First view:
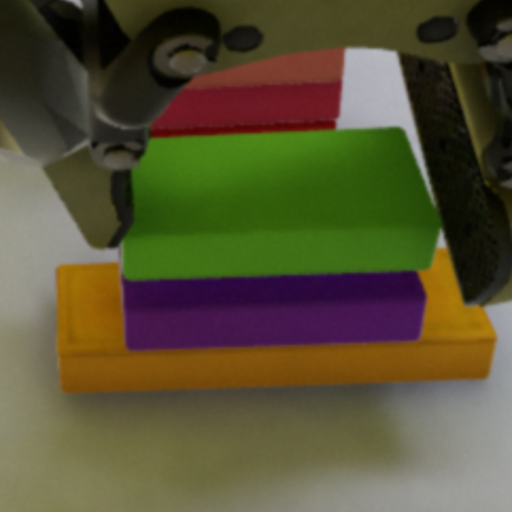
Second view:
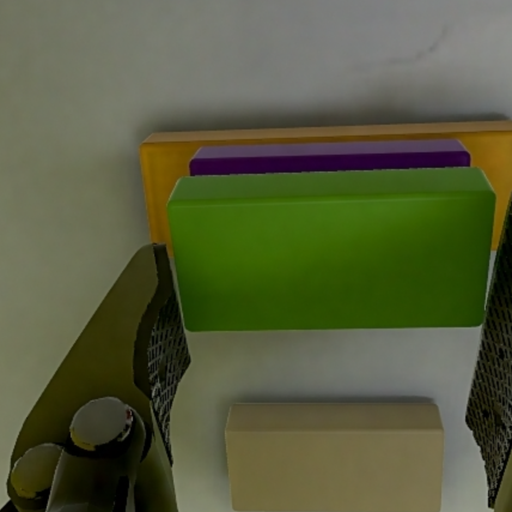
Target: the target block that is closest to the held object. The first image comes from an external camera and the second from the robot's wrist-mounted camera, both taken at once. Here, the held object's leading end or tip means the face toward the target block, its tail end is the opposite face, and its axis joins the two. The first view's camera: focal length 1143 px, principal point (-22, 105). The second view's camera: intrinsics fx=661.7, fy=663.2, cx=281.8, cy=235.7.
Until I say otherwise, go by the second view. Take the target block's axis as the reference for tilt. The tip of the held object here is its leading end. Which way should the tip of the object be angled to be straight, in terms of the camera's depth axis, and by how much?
Away from the camera, 7°
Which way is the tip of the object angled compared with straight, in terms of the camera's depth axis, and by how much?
Toward the camera, 7°
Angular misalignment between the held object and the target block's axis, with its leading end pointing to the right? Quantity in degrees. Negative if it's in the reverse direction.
-1
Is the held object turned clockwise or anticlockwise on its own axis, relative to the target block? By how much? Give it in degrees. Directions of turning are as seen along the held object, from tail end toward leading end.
0 deg
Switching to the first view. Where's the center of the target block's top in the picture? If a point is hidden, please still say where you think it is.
(263, 254)
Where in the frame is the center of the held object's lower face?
(264, 224)
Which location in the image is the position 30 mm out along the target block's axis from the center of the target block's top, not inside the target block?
(268, 136)
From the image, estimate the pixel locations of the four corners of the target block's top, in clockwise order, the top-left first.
(115, 217), (392, 204), (431, 297), (122, 308)
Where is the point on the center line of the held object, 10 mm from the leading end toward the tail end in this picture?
(267, 189)
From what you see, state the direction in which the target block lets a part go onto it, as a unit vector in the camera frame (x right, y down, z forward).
[0.10, 0.84, 0.53]
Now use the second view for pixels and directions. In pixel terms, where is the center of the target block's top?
(328, 221)
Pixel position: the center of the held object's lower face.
(329, 236)
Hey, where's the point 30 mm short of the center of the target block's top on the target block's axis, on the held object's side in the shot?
(329, 280)
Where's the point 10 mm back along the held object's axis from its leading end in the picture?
(330, 260)
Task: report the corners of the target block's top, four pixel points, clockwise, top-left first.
(185, 158), (474, 150), (465, 282), (198, 285)
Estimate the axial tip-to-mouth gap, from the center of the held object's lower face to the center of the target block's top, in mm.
8
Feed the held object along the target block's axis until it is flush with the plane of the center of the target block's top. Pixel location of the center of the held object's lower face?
(329, 222)
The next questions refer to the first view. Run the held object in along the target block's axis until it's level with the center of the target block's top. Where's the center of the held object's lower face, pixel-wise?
(263, 255)
